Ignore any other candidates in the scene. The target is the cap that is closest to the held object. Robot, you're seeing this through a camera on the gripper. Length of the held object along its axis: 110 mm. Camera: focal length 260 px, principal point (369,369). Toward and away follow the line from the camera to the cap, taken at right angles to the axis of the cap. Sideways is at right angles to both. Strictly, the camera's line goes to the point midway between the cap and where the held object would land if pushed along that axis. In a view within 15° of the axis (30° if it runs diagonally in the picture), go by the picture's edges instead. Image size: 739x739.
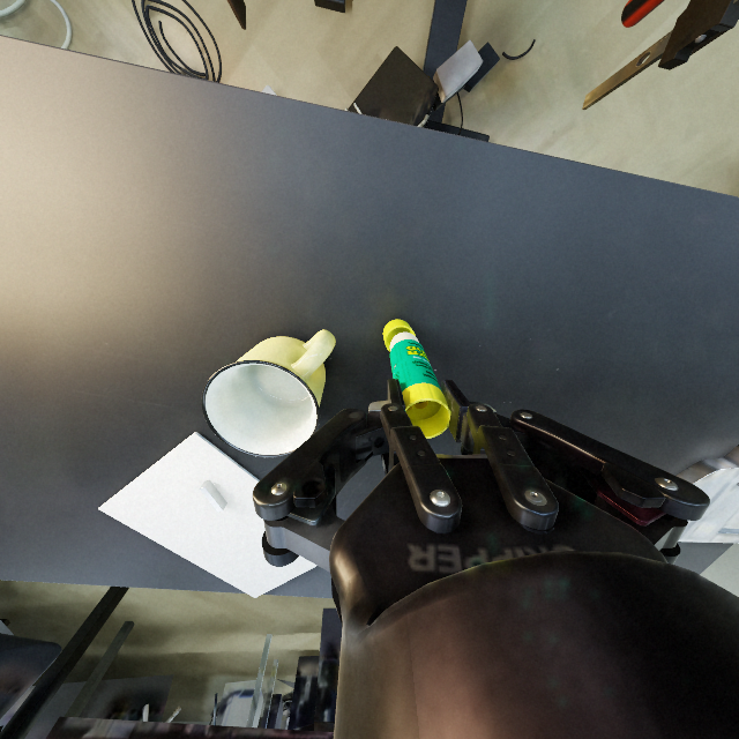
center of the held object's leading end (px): (403,344)
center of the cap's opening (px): (400,340)
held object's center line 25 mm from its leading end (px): (407,355)
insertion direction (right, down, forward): [-0.03, -0.41, 0.91]
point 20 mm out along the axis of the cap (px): (403,347)
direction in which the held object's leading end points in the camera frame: [0.00, -0.48, 0.88]
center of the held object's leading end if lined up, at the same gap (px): (402,344)
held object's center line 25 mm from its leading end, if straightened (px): (408,353)
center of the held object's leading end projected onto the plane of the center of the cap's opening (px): (402,340)
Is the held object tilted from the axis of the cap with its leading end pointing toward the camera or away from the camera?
toward
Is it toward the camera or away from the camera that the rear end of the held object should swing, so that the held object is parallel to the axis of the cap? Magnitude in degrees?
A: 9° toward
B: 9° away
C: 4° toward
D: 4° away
C
